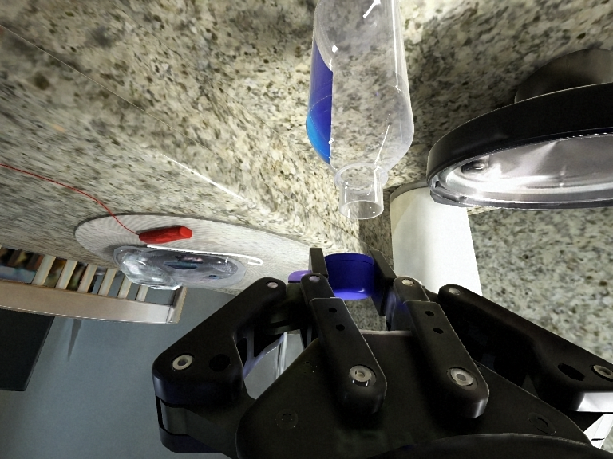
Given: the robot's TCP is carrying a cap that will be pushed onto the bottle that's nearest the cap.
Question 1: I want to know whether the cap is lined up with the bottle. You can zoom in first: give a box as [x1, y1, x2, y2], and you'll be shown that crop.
[290, 180, 440, 330]
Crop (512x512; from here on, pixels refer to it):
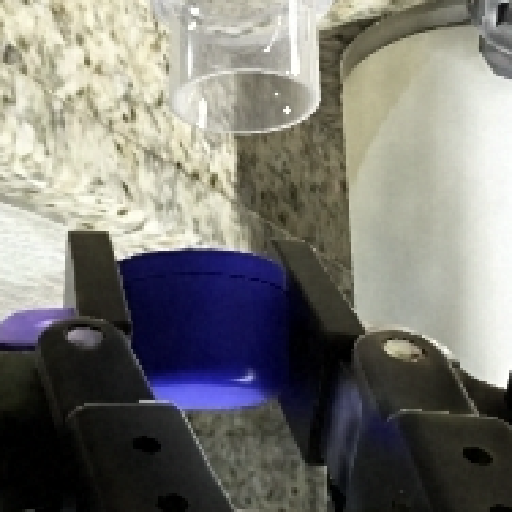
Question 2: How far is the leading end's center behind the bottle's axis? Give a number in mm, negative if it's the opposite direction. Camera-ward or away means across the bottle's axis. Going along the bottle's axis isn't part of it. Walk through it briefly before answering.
Leading end at (193, 275), bottle at (243, 102)
Gap along the axis ≈ 28.6 mm
Pushed straight on, it lands at (193, 120)
Its miss has a component of 17.4 px away from the viewer
Scale that way ≈ 2.59 px/mm
Offset = 17.4 / 2.59 = 6.7 mm
So: 6.7
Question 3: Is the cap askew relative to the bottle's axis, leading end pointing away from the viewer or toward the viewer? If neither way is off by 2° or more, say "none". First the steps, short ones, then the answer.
Leading end at (193, 275)
10 mm back along its center line: (194, 335)
If it were straight, that would be at (192, 335)
The difference has a component of 0.2 px away from the viewer
At about 1.49 px/mm, that's 0.2 / 1.49 = 0.1 mm
Its rear end leans asin(0.1 / 10) = 1° that way, so its leading end points toward the viewer
So: none
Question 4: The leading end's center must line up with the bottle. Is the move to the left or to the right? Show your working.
Leading end at (193, 275), bottle at (243, 102)
Gap along the axis ≈ 28.6 mm
Pushed straight on, it lands at (193, 120)
Its miss has a component of 50.0 px to the left
Scale that way ≈ 5.84 px/mm
Offset = 50.0 / 5.84 = 8.6 mm
So: right
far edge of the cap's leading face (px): (195, 299)
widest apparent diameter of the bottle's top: 151 px
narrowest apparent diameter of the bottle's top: 68 px
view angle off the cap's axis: 74°
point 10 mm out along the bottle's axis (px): (244, 156)
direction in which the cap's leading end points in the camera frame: [0.03, -0.92, 0.38]
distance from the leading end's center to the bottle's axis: 10.9 mm
